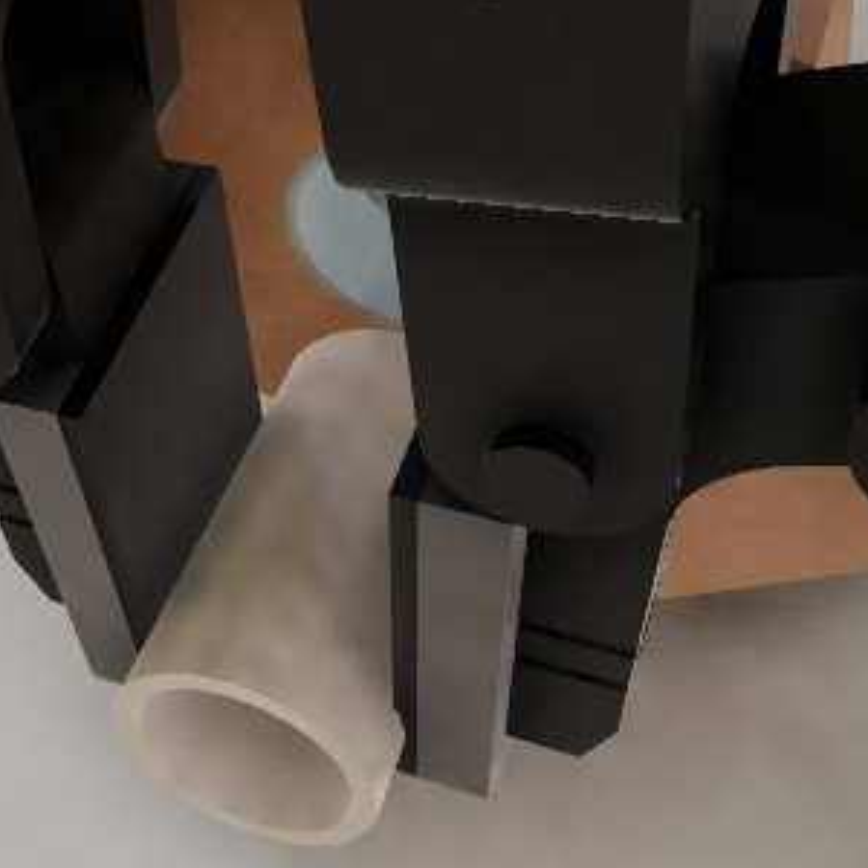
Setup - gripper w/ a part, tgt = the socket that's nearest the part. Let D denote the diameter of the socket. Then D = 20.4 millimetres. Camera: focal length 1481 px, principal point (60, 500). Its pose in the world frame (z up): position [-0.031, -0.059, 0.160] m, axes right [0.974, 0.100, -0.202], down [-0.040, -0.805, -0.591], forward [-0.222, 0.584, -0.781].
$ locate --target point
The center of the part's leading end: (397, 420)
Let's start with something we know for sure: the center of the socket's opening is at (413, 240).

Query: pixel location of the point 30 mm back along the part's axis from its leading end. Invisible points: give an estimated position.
(261, 716)
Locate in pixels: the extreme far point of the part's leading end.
(365, 488)
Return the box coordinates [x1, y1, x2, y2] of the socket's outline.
[297, 143, 539, 327]
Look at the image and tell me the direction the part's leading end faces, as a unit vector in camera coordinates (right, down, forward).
[0.44, -0.72, 0.54]
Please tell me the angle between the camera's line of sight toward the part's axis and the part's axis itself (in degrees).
48 degrees
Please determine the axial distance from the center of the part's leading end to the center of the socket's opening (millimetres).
15 mm
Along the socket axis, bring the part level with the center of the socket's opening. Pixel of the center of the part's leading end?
(451, 290)
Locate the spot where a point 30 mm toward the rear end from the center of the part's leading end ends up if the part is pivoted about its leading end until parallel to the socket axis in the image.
(264, 735)
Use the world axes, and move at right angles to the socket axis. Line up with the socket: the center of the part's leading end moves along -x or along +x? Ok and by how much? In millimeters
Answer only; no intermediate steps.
-x, 3 mm
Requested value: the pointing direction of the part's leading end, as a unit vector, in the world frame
[0.33, 0.94, -0.09]
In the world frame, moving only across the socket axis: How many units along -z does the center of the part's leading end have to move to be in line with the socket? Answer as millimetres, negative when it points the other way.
-5
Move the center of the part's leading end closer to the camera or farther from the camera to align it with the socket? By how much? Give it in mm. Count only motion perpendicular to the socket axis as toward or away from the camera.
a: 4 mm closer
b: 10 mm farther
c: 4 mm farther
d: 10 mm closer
a
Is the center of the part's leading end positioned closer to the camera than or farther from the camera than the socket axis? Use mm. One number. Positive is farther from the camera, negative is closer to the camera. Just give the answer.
4
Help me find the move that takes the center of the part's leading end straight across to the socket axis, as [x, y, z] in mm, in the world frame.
[-3.0, 1.1, 5.1]
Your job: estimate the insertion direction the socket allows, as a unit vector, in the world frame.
[0.34, 0.94, 0.00]
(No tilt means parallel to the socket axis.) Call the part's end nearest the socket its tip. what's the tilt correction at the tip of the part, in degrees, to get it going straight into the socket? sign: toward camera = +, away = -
+5°
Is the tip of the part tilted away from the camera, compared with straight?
Yes
